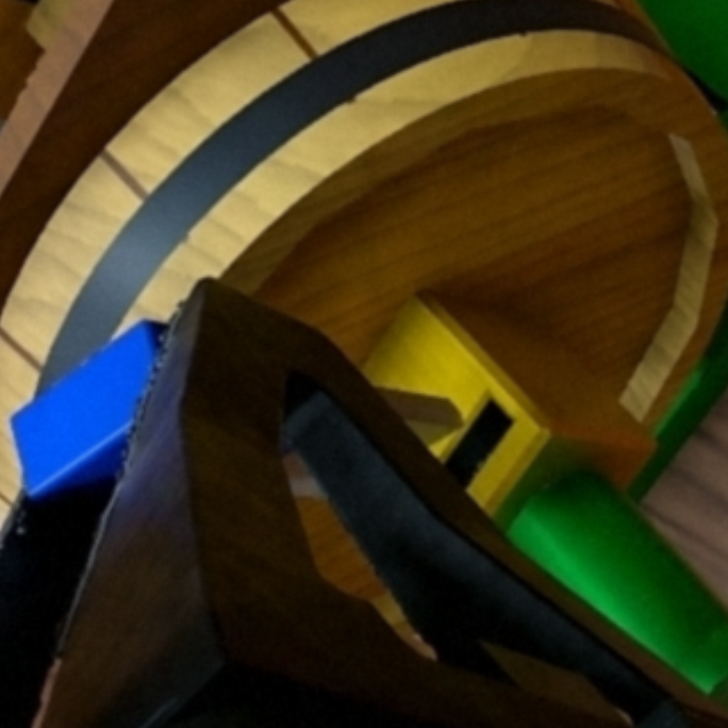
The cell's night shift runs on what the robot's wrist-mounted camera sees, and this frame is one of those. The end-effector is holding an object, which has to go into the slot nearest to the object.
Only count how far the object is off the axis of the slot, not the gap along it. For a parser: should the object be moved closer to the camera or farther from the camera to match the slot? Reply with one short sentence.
It should be moved farther from the camera.
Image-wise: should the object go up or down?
Down
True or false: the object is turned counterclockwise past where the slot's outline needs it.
False
